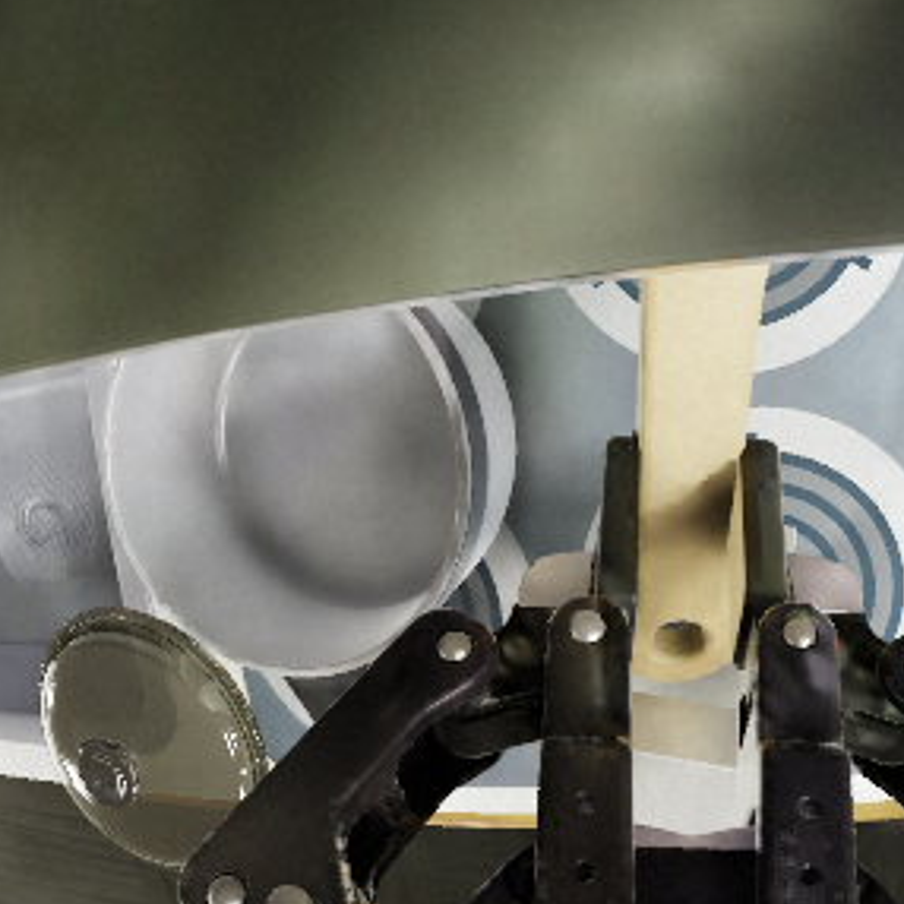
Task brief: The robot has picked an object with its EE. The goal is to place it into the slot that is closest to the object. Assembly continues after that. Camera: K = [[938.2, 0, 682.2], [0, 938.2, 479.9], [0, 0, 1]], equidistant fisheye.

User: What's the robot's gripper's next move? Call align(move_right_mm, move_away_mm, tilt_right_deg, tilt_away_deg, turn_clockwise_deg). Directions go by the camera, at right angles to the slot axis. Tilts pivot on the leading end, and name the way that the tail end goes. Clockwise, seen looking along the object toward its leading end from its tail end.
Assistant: align(-0.2, -0.7, 1, 0, 16)
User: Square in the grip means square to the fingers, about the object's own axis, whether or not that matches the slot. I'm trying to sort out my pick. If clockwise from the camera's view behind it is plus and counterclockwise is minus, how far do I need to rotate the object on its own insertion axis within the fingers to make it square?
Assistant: 6.5°
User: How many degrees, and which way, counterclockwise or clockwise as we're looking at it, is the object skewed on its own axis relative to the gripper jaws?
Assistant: 6.5 degrees counterclockwise
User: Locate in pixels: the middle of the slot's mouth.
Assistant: (671, 671)
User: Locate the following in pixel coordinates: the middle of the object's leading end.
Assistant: (673, 667)
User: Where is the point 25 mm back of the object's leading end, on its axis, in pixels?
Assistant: (678, 590)
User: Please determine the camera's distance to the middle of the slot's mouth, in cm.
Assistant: 21.0 cm
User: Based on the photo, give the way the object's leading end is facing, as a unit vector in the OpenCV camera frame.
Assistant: [-0.05, 0.78, 0.63]
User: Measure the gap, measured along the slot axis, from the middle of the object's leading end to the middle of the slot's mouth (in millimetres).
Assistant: 0.4
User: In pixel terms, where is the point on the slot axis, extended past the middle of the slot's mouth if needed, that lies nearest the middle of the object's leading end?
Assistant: (671, 670)
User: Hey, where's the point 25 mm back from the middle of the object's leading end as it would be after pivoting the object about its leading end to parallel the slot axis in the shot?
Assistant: (681, 590)
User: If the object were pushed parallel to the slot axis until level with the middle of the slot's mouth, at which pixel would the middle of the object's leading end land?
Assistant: (672, 669)
